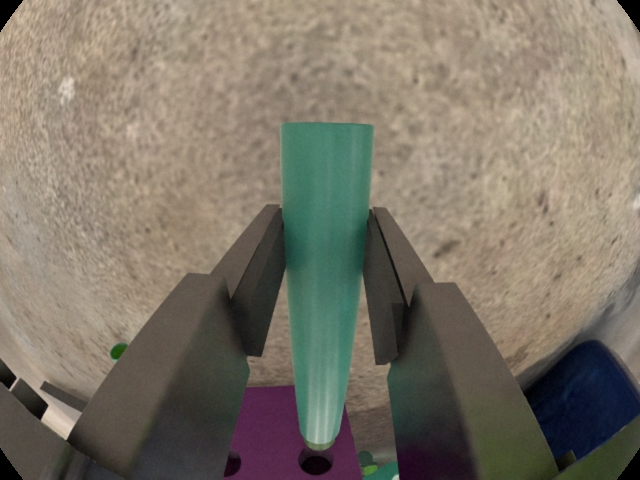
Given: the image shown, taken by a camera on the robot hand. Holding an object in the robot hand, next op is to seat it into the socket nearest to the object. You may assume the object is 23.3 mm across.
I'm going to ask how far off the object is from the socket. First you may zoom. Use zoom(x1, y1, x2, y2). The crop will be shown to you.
zoom(260, 330, 410, 480)
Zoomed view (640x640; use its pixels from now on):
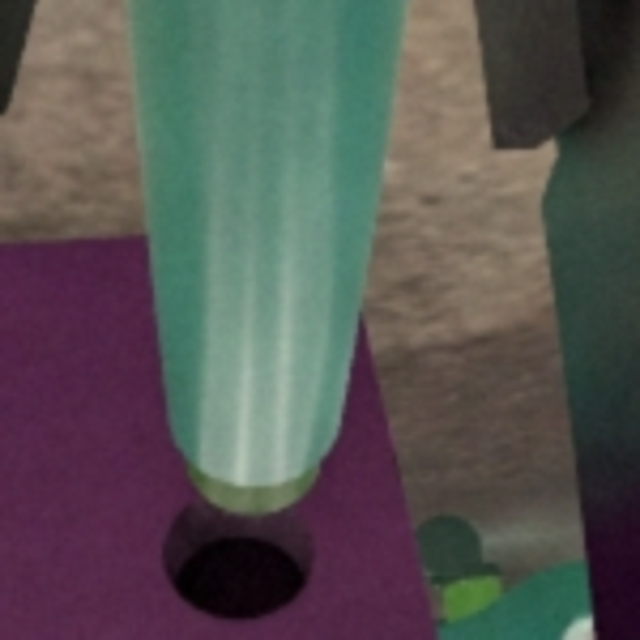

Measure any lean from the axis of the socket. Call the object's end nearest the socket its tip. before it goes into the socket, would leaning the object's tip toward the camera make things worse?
yes

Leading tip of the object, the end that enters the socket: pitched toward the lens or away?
Toward the lens

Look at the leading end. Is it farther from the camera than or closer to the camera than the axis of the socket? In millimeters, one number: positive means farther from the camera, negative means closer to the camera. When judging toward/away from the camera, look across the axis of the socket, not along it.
7.8

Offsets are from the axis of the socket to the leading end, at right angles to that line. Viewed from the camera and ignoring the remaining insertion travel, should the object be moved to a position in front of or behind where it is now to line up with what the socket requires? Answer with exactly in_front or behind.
in_front
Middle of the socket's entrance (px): (238, 553)
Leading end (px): (252, 458)
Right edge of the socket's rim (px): (314, 550)
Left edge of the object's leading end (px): (185, 458)
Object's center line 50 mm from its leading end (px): (257, 308)
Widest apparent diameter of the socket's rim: 153 px
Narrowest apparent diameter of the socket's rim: 131 px
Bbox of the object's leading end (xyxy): [185, 402, 320, 516]
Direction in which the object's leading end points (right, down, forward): [-0.01, 0.90, 0.43]

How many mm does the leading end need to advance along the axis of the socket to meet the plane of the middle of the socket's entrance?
Hard to tell when looking along the axis: about 21 to 43 mm. A look from the side would settle it.
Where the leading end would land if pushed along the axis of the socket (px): (253, 512)
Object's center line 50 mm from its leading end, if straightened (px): (252, 322)
